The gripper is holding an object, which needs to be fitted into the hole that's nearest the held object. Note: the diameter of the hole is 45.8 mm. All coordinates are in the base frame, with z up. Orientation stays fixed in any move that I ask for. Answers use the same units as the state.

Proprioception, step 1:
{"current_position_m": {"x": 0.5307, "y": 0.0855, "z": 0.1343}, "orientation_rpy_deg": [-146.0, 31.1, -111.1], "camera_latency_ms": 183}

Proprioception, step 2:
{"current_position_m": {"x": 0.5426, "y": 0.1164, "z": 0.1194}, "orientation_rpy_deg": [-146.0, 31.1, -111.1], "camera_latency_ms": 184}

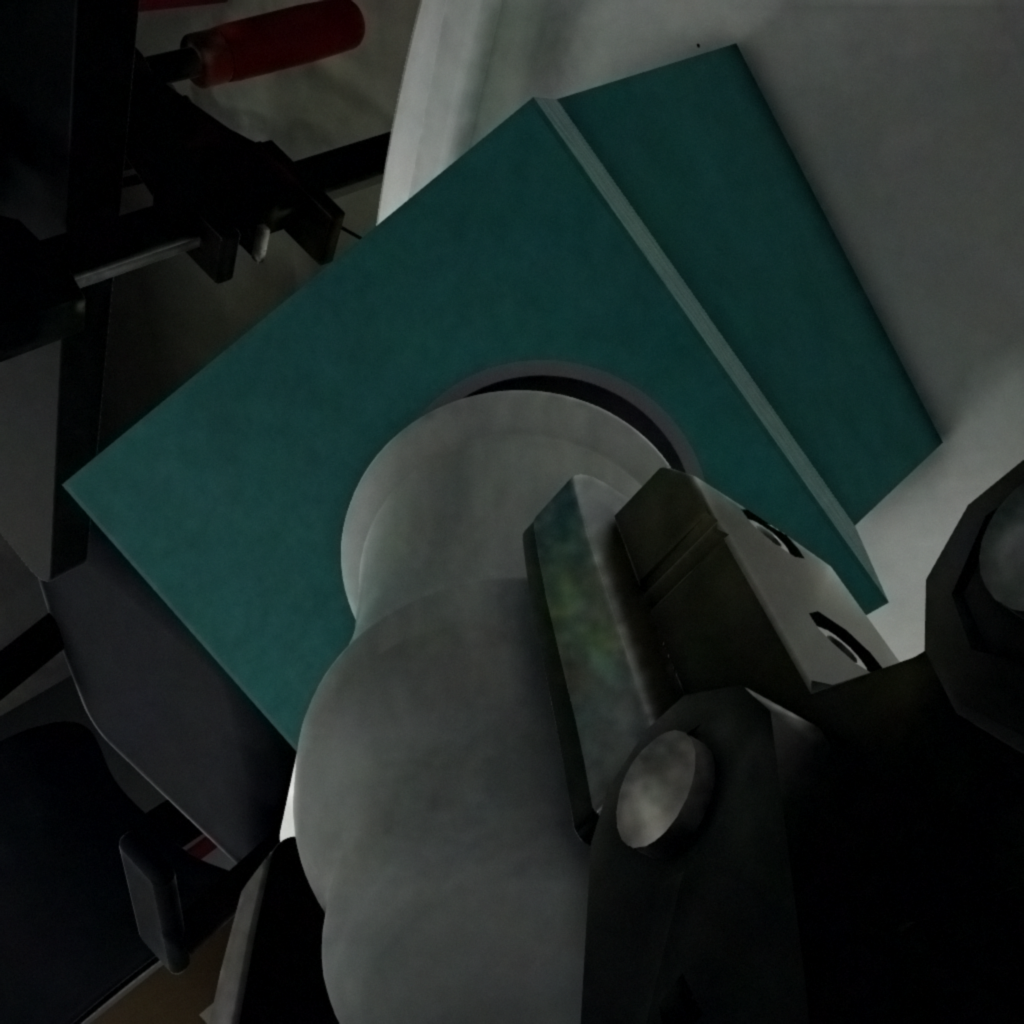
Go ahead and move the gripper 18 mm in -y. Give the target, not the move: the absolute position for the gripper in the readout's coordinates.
{"x": 0.5426, "y": 0.0984, "z": 0.1194}
